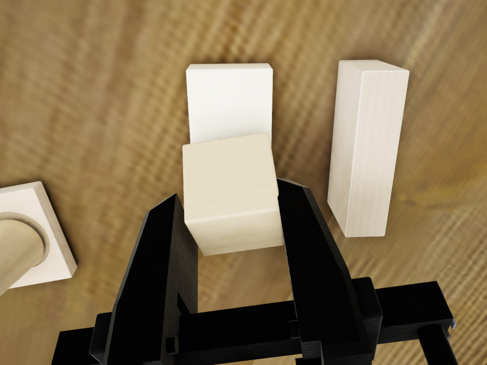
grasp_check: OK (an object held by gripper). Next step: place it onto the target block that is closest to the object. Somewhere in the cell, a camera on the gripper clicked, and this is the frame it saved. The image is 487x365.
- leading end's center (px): (231, 161)
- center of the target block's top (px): (231, 151)
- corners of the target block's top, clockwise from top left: (185, 69), (273, 67), (270, 222), (195, 223)
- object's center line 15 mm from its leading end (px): (235, 199)
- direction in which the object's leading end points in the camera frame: [-0.10, -0.85, 0.51]
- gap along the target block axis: 10.4 mm
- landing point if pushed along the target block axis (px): (231, 151)

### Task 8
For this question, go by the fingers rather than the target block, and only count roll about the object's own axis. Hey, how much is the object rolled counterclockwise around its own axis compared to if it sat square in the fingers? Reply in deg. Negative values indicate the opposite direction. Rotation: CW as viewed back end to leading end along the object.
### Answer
-1.4

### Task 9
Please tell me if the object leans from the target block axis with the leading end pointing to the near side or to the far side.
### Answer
near side

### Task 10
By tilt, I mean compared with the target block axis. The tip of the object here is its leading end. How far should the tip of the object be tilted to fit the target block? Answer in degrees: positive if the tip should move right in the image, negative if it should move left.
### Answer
+4.1°

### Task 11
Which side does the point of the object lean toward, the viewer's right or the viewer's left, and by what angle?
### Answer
The viewer's left, 4.1°

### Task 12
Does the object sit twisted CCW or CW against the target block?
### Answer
It sits twisted 8.6° CCW.

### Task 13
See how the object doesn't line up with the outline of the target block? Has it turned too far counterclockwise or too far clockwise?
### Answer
counterclockwise
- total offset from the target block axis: 0.1 mm
